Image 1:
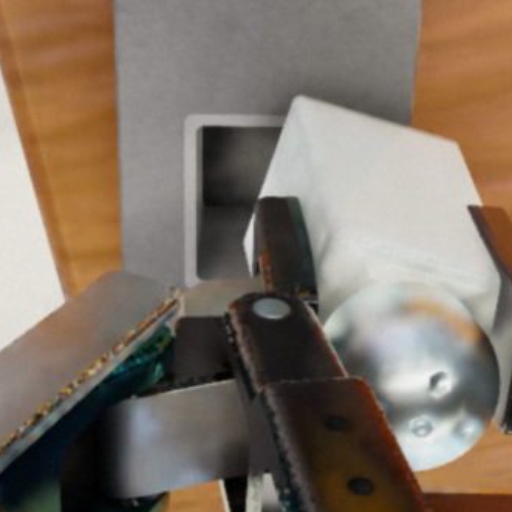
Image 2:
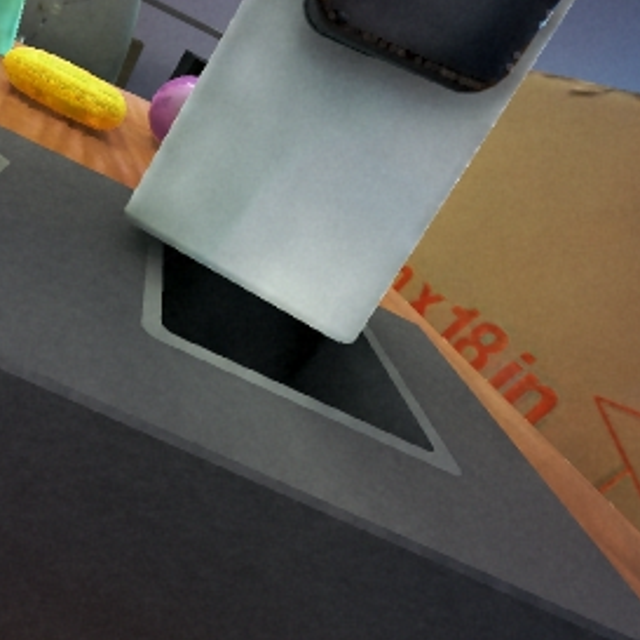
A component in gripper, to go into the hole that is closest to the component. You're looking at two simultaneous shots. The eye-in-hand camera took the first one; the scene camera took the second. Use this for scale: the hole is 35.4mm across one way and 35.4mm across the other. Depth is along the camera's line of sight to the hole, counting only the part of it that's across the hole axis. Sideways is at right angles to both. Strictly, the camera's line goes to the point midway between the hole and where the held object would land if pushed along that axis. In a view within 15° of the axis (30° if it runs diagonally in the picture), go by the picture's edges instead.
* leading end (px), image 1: [348, 193]
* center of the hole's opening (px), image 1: [280, 206]
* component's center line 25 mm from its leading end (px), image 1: [364, 246]
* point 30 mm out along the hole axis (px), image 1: [287, 275]
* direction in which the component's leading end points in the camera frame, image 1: [-0.01, -0.39, 0.92]
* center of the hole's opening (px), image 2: [274, 313]
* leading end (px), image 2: [243, 249]
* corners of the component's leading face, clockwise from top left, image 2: [117, 218], [175, 182], [338, 272], [350, 352]
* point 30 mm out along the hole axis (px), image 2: [409, 120]
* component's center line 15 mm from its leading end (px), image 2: [293, 167]
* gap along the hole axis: 2 mm
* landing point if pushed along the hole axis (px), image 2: [236, 260]
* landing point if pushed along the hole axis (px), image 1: [346, 189]

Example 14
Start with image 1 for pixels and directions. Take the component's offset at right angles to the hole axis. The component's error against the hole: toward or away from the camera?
Toward

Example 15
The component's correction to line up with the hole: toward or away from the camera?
Away

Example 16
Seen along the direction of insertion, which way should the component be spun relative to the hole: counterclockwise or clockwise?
It should be spun counterclockwise.

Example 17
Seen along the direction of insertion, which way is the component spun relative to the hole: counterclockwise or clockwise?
It's spun clockwise.

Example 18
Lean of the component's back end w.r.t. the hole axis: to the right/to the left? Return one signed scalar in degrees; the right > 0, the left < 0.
1

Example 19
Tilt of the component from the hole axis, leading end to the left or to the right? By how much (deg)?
1° left

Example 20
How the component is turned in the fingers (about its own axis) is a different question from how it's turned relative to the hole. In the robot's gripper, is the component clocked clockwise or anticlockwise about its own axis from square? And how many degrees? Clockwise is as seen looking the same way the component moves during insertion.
15° clockwise
